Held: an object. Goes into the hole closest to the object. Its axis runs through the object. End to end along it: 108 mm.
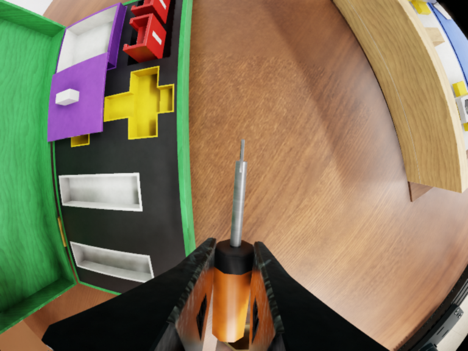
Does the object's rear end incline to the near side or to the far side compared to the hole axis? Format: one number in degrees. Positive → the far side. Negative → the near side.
1
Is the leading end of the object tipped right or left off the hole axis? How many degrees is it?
6° left
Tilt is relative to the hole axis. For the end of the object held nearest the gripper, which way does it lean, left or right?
right
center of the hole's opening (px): (244, 336)
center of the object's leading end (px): (228, 332)
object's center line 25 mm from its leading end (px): (230, 303)
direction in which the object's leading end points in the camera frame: [-0.07, 0.99, 0.09]
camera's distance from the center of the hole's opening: 14.0 cm
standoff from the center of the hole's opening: 7.6 mm
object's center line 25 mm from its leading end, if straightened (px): (225, 303)
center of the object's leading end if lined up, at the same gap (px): (243, 329)
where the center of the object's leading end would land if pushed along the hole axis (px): (228, 339)
